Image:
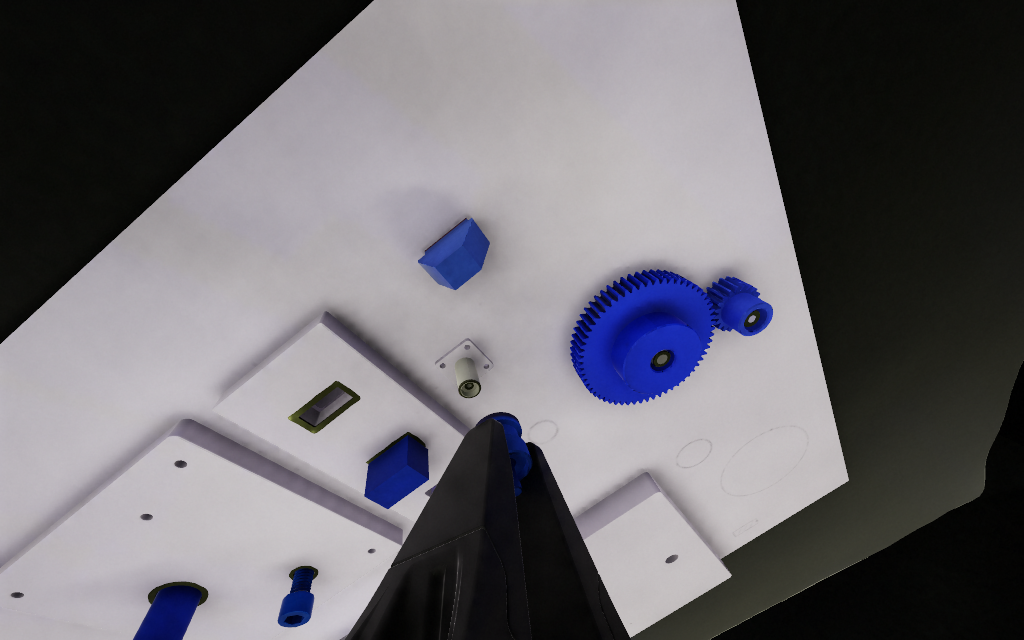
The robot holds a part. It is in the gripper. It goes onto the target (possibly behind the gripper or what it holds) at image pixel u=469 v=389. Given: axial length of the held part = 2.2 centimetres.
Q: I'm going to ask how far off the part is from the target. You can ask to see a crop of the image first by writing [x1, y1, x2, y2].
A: [380, 280, 600, 500]
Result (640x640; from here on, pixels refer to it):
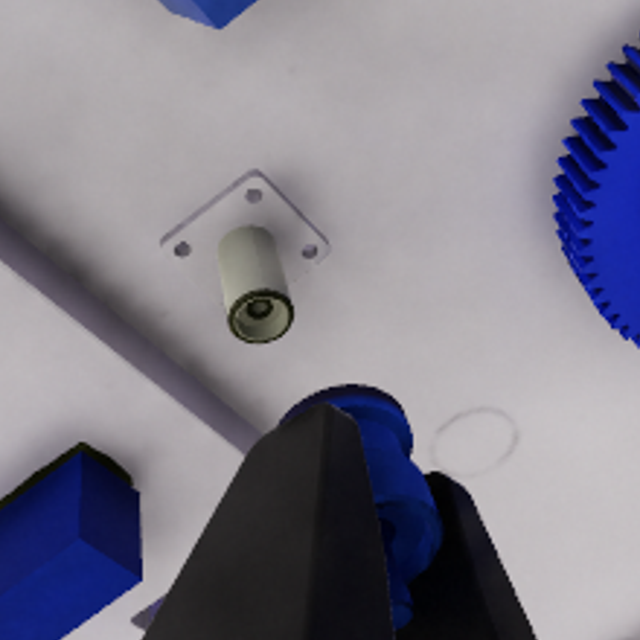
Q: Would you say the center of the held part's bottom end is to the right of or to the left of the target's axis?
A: right
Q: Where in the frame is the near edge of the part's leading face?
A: x=327, y=383
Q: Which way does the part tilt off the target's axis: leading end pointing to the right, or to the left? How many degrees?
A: 2 degrees left
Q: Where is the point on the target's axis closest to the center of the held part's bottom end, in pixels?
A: x=293, y=471
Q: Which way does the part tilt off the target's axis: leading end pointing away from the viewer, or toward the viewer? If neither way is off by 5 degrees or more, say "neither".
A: neither
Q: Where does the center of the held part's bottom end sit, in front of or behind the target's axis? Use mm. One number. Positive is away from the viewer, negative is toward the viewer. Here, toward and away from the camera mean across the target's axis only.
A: -3
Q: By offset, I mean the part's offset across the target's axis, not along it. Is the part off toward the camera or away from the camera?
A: toward the camera
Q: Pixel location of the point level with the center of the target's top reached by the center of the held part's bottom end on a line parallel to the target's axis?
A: x=299, y=287
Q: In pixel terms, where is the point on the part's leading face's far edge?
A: x=349, y=482
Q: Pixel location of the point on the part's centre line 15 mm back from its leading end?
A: x=374, y=550
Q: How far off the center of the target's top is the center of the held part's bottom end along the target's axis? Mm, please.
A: 26 mm
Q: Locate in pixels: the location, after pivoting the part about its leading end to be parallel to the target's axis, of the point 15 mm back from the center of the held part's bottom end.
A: x=370, y=551
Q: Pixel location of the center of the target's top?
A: x=261, y=319
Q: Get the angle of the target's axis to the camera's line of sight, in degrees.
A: 39
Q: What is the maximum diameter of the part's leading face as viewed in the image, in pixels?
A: 140
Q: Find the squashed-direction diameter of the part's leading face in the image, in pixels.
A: 100
